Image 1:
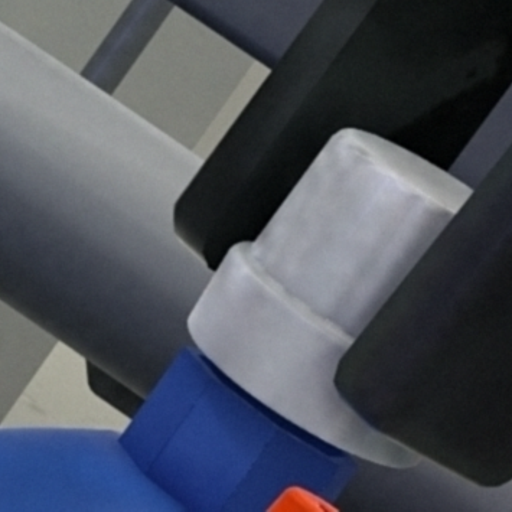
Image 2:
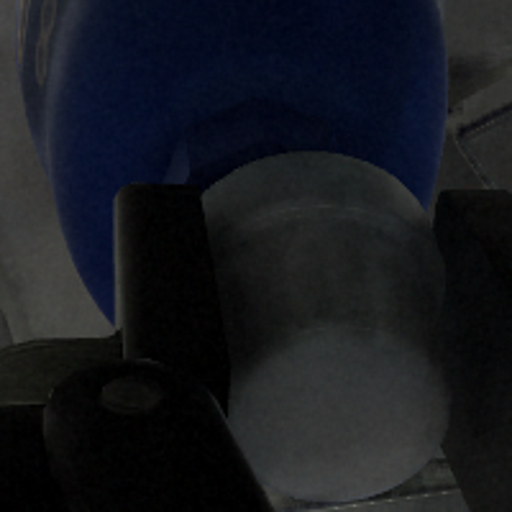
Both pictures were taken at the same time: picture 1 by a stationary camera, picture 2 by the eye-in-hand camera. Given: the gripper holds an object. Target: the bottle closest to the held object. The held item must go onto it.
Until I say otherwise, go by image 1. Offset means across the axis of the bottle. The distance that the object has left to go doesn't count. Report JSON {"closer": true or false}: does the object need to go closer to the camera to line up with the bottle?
{"closer": false}

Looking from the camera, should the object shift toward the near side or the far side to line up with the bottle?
Far side

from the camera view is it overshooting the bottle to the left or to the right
to the right

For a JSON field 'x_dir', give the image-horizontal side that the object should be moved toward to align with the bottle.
left

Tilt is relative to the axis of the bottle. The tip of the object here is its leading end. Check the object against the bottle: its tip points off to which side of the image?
Right

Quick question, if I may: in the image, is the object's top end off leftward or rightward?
It is off 3° leftward.

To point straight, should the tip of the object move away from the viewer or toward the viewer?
toward
